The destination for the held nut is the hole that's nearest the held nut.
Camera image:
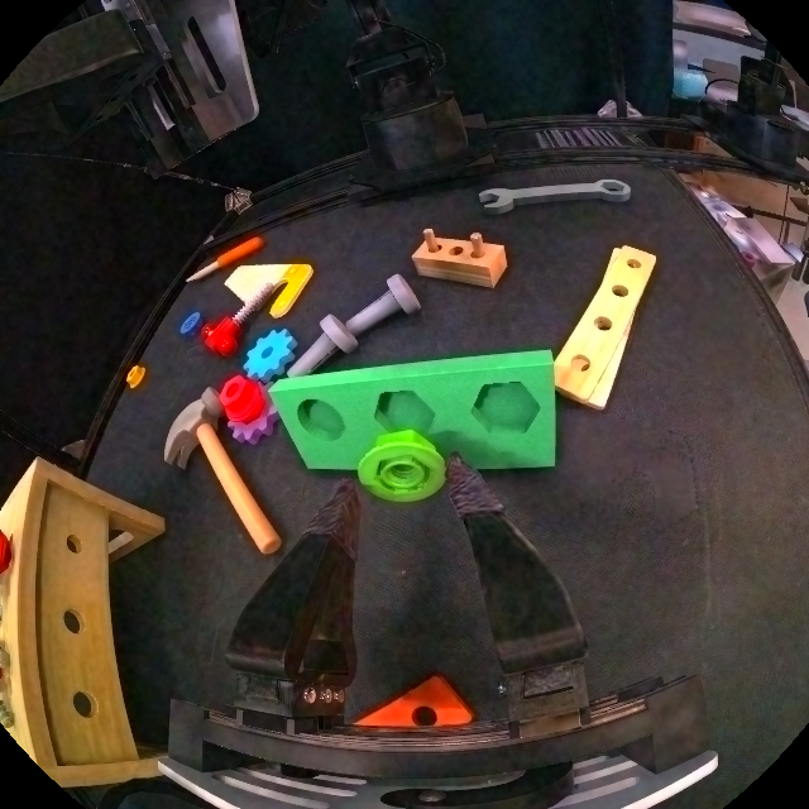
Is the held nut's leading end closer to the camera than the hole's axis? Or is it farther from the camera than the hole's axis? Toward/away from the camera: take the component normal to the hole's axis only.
closer
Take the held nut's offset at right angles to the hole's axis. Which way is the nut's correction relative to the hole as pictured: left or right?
Left
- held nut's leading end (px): (402, 453)
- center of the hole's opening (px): (404, 416)
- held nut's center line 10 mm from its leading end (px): (402, 471)
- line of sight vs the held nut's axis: 45.2°
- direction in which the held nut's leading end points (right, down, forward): [0.01, -0.61, 0.80]
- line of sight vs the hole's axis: 40.4°
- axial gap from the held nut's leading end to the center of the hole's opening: 29 mm
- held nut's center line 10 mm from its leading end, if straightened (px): (396, 470)
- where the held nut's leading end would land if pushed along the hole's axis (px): (418, 412)
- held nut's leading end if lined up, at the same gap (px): (386, 456)
